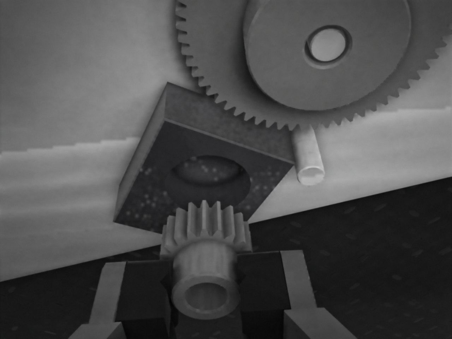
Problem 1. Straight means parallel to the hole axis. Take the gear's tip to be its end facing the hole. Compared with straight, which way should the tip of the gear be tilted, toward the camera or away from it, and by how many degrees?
Toward the camera, 11°

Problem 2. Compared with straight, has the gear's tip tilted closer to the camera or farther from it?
Farther from the camera.
